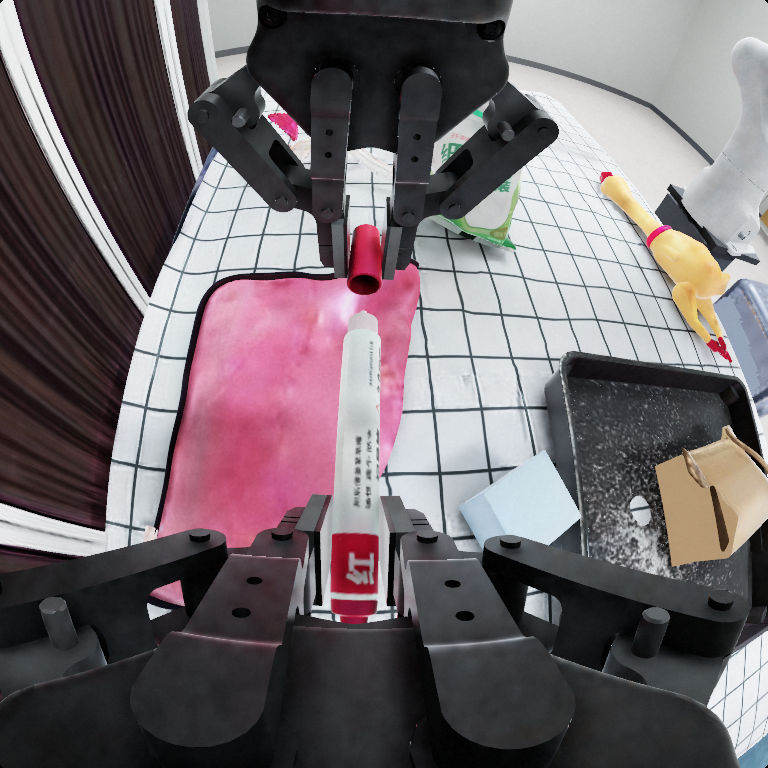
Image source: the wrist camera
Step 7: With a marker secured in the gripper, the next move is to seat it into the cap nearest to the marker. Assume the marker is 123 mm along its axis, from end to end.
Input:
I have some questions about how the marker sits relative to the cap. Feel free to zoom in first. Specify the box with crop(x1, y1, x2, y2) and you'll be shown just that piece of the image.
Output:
crop(280, 240, 460, 420)
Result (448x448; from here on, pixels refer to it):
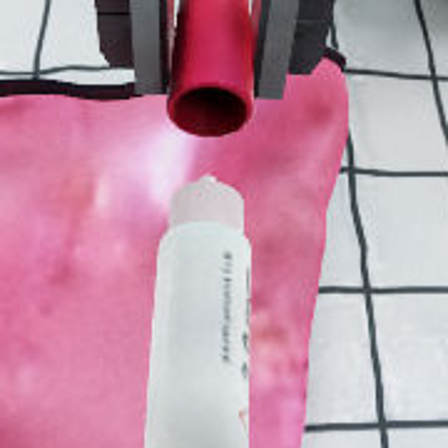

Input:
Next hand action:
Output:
Tilt the marker's tail end 4.4 degrees away from the viewer, pivoting on its leading end. Shift the marker 2 mm away from the viewer. Then push it straight in.
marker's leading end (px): (208, 177)
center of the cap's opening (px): (209, 111)
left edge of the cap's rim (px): (172, 111)
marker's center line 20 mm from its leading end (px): (203, 271)
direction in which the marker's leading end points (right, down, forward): [0.00, -0.87, 0.50]
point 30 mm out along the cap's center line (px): (205, 247)
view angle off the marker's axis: 49.1 degrees
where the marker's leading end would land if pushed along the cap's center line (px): (210, 105)
